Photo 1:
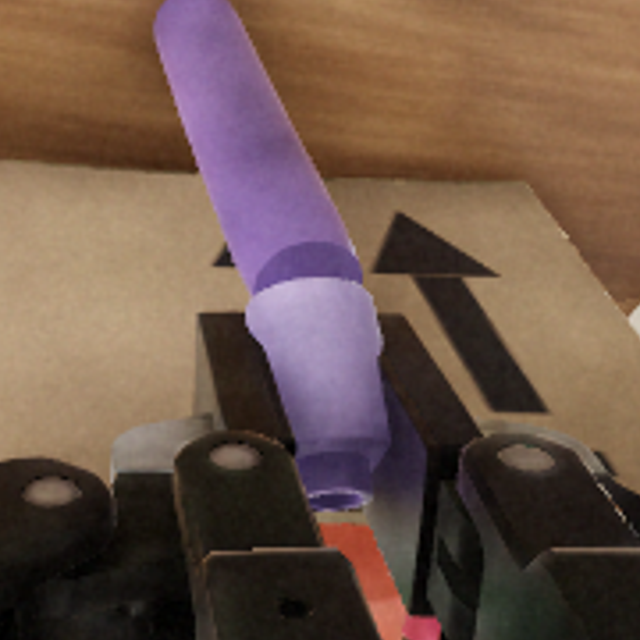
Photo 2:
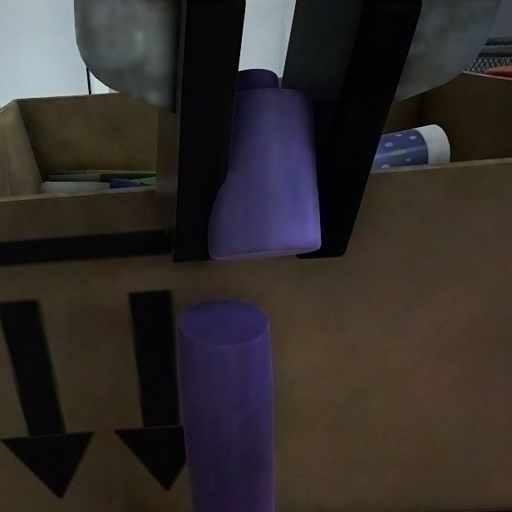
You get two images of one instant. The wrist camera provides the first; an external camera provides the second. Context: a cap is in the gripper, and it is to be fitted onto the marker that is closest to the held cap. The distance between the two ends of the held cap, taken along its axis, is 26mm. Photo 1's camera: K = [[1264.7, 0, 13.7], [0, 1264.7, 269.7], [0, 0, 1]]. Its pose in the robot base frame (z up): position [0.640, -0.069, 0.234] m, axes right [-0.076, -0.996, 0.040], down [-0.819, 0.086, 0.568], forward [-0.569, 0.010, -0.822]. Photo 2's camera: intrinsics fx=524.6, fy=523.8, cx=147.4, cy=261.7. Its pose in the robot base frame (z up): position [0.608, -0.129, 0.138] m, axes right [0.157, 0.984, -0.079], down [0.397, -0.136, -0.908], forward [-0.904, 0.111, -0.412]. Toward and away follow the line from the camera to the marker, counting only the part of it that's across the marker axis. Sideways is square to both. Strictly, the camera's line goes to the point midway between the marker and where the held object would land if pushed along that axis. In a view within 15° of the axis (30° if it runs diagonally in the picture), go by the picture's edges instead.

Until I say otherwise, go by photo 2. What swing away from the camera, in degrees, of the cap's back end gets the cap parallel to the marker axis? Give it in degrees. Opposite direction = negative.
-28
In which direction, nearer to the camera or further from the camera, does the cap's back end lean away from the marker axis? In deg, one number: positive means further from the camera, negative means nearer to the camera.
28
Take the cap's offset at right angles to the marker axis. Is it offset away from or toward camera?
Toward
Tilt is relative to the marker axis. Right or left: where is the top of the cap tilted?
left
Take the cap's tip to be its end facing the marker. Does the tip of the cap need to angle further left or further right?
Further left
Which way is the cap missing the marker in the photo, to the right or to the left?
It's missing it to the right.
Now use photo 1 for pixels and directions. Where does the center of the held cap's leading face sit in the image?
[308, 303]
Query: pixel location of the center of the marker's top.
[308, 286]
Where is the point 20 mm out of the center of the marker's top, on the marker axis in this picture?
[344, 377]
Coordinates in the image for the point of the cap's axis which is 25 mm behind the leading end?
[330, 493]
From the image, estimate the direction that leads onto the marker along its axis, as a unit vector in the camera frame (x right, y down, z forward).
[-0.04, -0.57, 0.82]
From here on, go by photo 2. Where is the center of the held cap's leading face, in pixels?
[264, 254]
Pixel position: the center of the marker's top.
[222, 319]
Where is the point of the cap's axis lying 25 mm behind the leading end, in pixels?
[249, 87]
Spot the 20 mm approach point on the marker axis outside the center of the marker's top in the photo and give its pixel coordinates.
[219, 209]
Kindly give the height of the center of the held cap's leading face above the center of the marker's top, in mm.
15.3 mm
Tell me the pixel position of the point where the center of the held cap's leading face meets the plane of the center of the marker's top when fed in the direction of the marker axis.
[263, 343]
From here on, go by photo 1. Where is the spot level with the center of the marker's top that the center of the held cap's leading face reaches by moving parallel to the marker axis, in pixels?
[282, 237]
